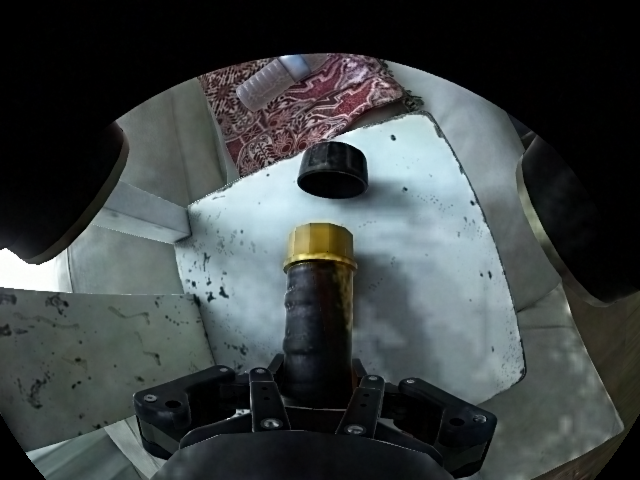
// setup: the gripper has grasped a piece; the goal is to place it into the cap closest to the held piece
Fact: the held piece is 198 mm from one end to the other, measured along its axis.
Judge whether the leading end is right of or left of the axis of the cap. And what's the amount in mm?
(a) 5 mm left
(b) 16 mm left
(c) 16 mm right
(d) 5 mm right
a

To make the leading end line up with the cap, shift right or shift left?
Right

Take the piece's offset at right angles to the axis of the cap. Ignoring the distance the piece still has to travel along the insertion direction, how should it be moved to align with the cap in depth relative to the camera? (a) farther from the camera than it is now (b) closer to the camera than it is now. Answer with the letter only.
b

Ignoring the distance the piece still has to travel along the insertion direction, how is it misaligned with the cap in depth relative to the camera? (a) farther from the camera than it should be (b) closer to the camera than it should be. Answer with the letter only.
a

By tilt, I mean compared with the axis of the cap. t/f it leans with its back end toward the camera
true

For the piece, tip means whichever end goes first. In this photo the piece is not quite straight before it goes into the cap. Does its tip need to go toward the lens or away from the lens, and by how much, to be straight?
Toward the lens, 14°

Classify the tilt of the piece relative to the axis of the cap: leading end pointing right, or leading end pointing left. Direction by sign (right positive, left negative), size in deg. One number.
-4

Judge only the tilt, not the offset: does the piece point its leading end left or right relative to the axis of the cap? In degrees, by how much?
Left, 4°
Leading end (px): x=321, y=238
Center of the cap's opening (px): x=332, y=186
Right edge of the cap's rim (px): x=364, y=189
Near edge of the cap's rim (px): x=334, y=171
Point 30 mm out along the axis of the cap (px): x=329, y=226
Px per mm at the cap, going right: 1.4
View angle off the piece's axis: 64°
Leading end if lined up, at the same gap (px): x=328, y=236
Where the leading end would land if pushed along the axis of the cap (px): x=325, y=190
